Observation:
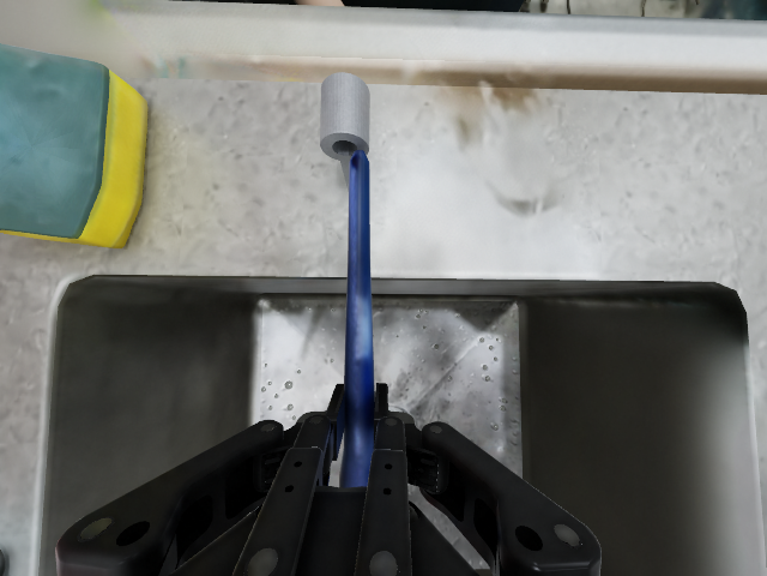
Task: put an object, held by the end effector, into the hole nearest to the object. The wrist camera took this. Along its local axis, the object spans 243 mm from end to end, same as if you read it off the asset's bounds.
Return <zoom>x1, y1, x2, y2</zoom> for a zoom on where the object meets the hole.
<zoom>320, 120, 450, 250</zoom>
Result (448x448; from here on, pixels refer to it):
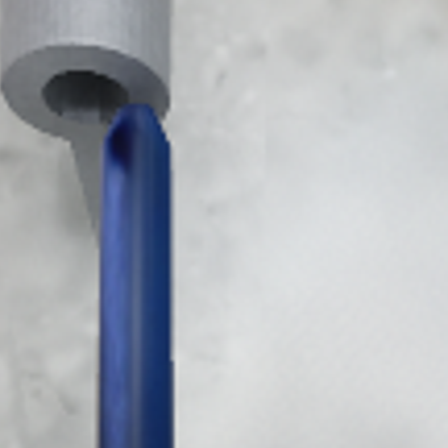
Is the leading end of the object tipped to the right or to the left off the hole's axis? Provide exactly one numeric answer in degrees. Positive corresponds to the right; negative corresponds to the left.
-1
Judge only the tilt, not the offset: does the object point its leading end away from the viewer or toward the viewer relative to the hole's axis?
toward
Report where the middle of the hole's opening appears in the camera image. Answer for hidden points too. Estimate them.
[86, 98]
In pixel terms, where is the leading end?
[136, 110]
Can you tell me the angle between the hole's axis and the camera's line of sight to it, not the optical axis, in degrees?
59°
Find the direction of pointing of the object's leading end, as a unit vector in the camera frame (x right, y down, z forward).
[0.01, -0.99, -0.17]
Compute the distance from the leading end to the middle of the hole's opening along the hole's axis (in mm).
1.7 mm
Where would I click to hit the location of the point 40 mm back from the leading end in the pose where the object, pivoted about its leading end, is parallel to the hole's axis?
[133, 394]
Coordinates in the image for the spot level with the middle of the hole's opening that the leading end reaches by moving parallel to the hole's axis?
[136, 98]
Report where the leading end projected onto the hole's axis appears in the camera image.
[86, 110]
